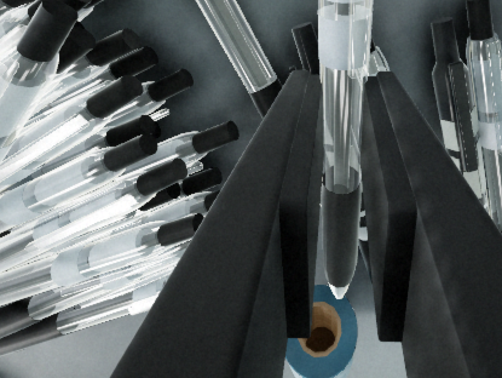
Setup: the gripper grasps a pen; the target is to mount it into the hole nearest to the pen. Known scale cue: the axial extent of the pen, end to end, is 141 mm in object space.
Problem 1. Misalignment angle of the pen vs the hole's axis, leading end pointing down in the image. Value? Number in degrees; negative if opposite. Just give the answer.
+11.3

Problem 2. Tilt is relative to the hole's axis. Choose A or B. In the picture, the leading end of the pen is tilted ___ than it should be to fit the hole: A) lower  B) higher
A

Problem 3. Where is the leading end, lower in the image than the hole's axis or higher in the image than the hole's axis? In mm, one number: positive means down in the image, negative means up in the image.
-8.5
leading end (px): [338, 296]
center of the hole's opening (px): [319, 328]
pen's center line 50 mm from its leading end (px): [340, 197]
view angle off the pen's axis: 26.3°
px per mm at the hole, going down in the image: 3.8
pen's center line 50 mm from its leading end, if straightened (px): [341, 232]
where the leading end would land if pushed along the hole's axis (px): [338, 297]
